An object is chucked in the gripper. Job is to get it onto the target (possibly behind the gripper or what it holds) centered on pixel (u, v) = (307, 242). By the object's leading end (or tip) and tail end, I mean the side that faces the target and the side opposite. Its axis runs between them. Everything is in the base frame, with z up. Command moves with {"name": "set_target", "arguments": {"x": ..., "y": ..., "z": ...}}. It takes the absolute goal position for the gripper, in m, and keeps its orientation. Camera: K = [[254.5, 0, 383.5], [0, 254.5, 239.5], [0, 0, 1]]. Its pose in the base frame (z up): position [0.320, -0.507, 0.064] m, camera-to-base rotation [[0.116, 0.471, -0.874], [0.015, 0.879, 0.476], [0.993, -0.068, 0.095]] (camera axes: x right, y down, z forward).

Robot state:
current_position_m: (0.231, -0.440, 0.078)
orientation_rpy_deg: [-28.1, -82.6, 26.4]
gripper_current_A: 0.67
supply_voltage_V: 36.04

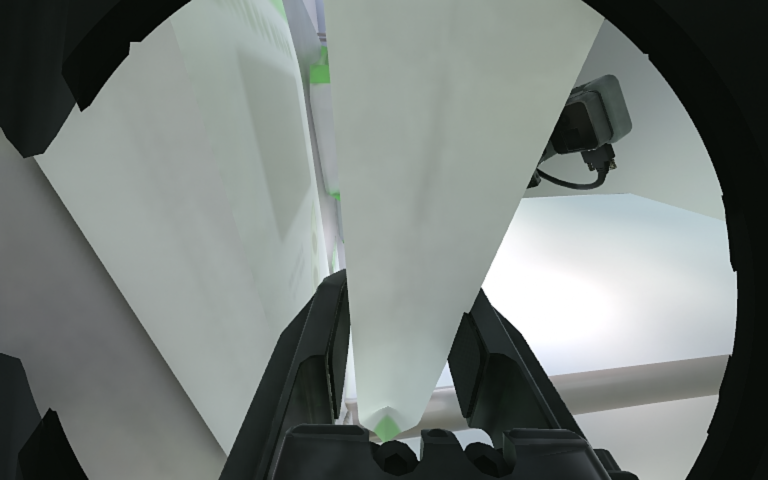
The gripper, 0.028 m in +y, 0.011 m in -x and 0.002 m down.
{"name": "set_target", "arguments": {"x": 0.220, "y": -0.412, "z": 0.076}}
